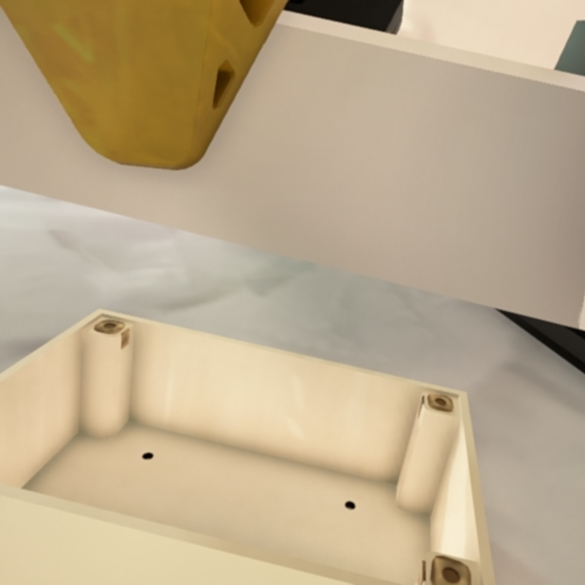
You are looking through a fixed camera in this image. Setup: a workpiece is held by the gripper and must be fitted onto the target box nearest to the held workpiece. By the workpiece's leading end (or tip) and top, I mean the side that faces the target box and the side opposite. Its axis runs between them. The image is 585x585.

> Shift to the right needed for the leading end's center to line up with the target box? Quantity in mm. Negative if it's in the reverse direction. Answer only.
+0.1

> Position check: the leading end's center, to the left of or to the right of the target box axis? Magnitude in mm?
Left, 0.1 mm

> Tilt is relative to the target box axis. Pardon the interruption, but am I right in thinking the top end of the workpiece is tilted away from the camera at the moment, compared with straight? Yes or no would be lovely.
Yes

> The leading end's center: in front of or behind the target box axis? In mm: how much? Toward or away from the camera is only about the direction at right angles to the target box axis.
In front, 0.9 mm

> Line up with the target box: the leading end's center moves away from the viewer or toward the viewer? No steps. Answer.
Away

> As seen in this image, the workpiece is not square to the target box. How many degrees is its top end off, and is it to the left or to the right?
6 degrees, to the right

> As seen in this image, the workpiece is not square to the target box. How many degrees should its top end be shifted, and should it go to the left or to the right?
6 degrees, to the left

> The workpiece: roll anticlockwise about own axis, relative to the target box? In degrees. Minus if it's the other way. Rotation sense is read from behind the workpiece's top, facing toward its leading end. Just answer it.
0

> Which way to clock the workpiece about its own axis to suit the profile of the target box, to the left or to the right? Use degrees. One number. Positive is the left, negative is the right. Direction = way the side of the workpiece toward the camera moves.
0
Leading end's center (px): (264, 249)
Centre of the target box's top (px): (240, 418)
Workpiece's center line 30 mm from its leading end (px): (300, 112)
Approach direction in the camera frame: [-0.18, 0.95, 0.25]

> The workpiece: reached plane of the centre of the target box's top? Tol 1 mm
No
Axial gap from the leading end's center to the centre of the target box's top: 41.4 mm
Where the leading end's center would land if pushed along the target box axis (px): (239, 420)
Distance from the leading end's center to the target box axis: 0.9 mm
